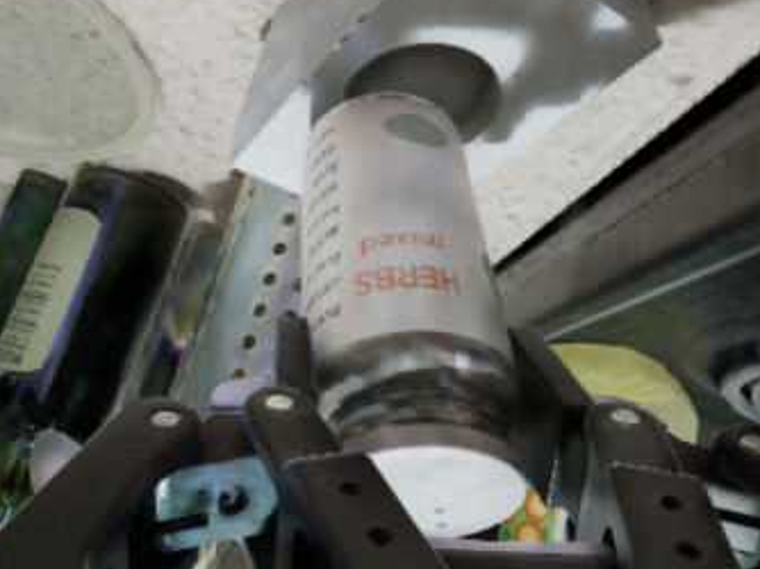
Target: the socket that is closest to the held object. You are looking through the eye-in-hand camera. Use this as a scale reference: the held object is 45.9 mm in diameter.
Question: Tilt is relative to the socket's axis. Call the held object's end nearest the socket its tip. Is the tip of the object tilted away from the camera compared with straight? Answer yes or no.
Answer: yes
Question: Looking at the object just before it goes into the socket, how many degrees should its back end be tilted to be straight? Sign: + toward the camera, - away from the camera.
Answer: -8°
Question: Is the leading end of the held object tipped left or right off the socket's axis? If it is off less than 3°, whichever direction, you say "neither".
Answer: neither
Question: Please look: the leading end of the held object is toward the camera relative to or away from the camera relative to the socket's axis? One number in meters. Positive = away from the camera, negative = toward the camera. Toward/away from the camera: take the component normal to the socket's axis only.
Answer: 0.0031
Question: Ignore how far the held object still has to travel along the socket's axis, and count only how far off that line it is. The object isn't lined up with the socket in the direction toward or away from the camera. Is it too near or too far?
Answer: Too far
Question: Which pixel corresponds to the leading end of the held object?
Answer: (380, 151)
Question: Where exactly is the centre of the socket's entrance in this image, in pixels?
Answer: (420, 105)
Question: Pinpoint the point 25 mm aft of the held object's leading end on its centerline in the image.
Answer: (387, 210)
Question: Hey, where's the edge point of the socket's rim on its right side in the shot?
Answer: (502, 96)
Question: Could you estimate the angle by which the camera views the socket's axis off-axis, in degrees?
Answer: 45
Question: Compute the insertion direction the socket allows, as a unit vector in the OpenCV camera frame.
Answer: [0.04, -0.80, 0.60]
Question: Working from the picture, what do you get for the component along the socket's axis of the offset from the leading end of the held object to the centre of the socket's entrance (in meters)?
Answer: 0.0138
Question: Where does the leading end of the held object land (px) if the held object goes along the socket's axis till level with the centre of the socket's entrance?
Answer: (378, 117)
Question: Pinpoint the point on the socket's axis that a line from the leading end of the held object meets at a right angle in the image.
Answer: (423, 139)
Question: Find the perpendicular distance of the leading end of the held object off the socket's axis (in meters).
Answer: 0.0129
